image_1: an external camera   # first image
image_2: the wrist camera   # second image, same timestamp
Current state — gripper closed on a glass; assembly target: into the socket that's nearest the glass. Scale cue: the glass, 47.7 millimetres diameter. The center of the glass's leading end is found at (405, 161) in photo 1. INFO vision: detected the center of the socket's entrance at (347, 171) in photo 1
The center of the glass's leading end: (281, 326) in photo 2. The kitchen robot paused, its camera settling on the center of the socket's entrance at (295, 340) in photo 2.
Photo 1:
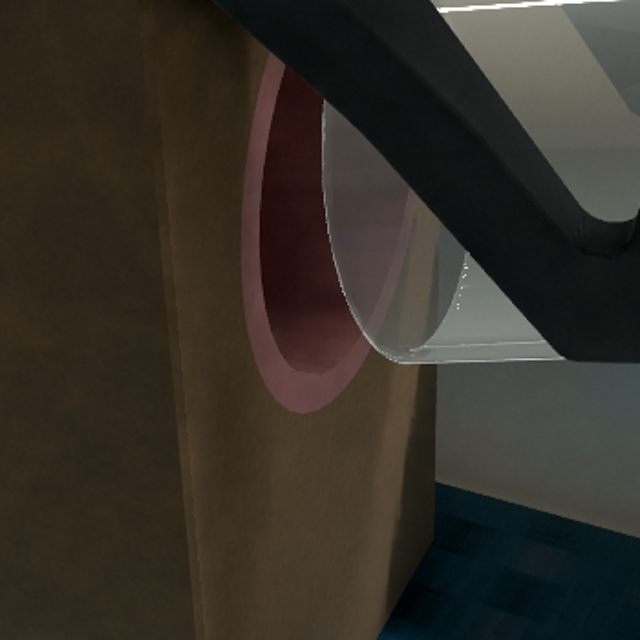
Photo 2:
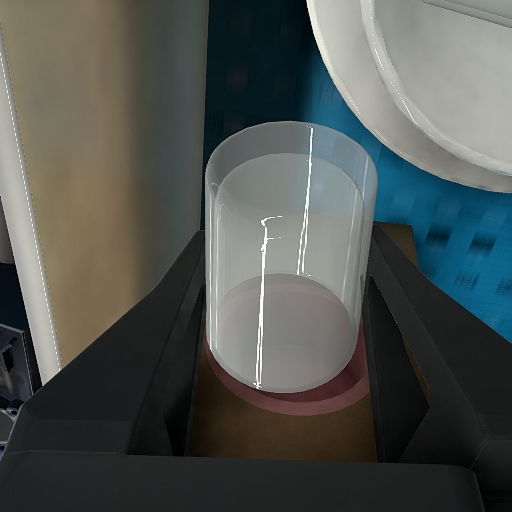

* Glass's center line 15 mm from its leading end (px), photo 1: (534, 154)
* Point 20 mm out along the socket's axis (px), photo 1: (520, 191)
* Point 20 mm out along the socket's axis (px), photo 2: (299, 293)
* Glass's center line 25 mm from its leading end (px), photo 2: (285, 273)
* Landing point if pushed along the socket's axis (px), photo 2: (280, 338)
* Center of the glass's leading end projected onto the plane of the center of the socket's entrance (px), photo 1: (361, 156)
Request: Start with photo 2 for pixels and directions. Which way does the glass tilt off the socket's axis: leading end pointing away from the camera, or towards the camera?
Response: Away
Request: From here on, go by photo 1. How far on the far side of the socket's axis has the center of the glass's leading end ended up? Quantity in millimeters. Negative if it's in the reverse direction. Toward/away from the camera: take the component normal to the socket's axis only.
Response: 4.3
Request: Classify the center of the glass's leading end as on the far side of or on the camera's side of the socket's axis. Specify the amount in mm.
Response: 4.3 mm to the far side
